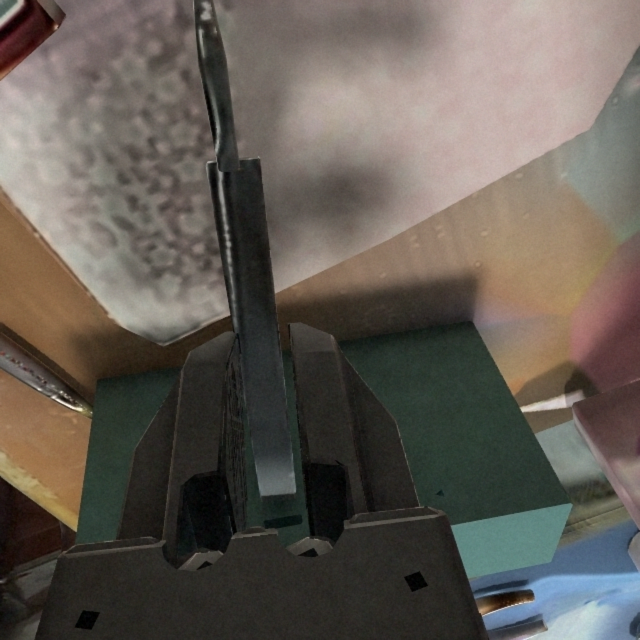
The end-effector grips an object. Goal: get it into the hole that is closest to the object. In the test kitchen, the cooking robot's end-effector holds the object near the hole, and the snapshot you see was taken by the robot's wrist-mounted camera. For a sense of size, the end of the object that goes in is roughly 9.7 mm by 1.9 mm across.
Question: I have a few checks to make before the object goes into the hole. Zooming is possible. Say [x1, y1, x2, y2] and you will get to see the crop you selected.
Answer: [190, 390, 350, 550]
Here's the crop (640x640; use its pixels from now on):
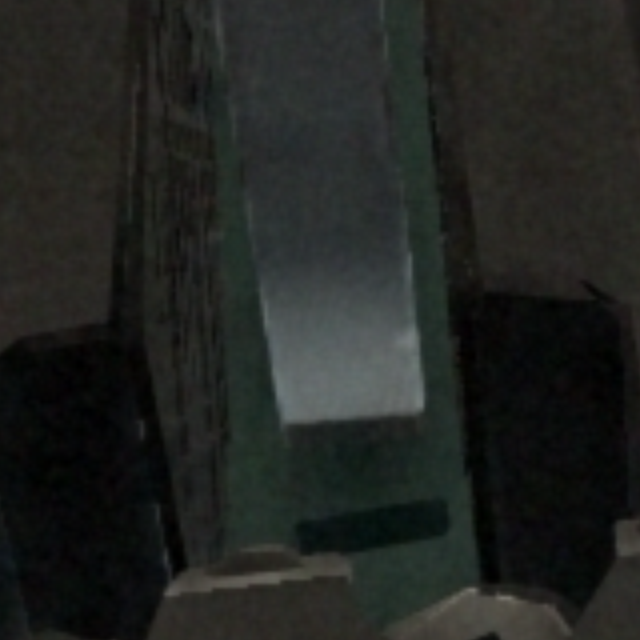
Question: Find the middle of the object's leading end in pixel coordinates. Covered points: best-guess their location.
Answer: (356, 435)
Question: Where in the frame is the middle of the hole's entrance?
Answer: (369, 529)
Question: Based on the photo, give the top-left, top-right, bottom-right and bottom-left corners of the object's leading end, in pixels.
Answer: (285, 430), (427, 416), (429, 439), (285, 453)
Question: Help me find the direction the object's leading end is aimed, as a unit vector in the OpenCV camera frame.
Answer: [0.05, 0.80, 0.60]
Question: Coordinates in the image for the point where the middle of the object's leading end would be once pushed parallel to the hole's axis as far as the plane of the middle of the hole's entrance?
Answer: (358, 444)
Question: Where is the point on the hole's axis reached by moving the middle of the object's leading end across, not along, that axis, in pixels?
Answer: (367, 520)
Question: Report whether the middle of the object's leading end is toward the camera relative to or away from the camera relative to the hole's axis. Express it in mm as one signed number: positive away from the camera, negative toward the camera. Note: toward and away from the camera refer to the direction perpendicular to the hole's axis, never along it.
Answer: +7
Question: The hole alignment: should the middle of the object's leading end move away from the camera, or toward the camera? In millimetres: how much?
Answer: Toward, 7 mm
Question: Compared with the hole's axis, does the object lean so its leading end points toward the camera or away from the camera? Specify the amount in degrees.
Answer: Toward, 4 degrees
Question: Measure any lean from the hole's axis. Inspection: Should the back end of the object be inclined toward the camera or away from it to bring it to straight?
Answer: The back end should be inclined 4° toward the camera.
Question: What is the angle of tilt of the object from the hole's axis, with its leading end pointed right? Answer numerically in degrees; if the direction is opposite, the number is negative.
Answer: -1
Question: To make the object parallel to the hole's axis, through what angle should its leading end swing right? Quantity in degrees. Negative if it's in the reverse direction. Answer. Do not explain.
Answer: +1
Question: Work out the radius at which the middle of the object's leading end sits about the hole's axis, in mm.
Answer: 7 mm
